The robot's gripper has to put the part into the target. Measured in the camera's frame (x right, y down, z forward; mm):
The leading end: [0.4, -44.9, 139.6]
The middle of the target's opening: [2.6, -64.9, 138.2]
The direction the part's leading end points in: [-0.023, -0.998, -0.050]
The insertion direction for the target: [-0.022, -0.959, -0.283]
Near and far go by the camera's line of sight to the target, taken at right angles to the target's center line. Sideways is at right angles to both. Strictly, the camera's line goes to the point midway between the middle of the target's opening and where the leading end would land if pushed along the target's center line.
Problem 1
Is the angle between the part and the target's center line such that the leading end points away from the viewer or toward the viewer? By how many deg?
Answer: Away, 14 degrees
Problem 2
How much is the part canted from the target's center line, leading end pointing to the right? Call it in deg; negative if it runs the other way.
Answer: 0
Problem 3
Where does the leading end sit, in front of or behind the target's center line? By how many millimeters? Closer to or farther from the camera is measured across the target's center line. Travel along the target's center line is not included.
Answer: In front, 4.3 mm
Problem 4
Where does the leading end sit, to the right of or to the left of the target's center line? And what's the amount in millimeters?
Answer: Left, 2.6 mm
